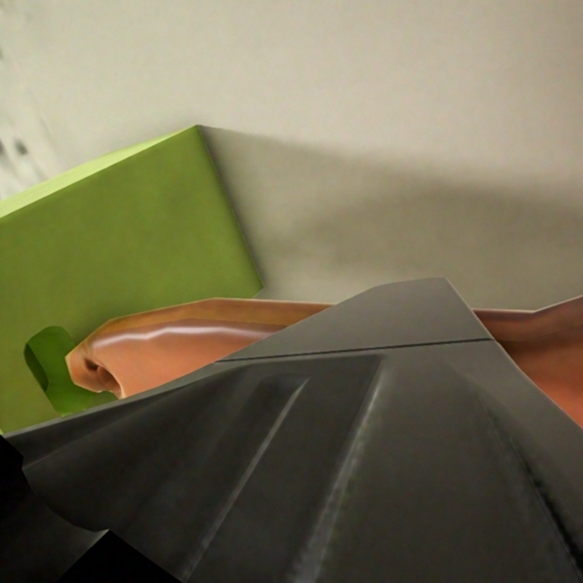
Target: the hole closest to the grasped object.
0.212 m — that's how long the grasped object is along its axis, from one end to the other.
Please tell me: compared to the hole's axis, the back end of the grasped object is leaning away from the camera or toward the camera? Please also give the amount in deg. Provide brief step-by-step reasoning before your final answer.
Leading end at (74, 359)
50 mm back along its center line: (216, 369)
If it were straight, that would be at (214, 369)
The difference has a component of 2.3 px away from the camera
At about 3.7 px/mm, that's 2.3 / 3.7 = 0.6 mm
Its back end leans asin(0.6 / 50) = 1° that way, so its leading end points toward the camera
Answer: Away, 1 degree
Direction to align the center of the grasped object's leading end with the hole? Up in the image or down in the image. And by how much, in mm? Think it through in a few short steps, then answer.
Leading end at (74, 359), hole at (62, 371)
Gap along the axis ≈ 0.4 mm
Pushed straight in, it lands at (73, 359)
Its miss has a component of 13.5 px up in the image
Scale that way ≈ 4.1 px/mm
Offset = 13.5 / 4.1 = 3.3 mm
Answer: Down, 3.3 mm
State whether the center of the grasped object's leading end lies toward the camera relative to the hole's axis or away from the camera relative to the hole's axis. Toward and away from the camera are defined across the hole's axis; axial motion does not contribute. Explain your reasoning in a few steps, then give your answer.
Leading end at (74, 359), hole at (62, 371)
Gap along the axis ≈ 0.4 mm
Pushed straight in, it lands at (73, 359)
Its miss has a component of 9.1 px away from the camera
Scale that way ≈ 3.71 px/mm
Offset = 9.1 / 3.71 = 2.5 mm
Answer: Away
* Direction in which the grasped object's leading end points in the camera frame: [-0.79, 0.03, 0.61]
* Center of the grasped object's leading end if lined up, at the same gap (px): (63, 371)
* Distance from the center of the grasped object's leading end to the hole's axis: 4.1 mm
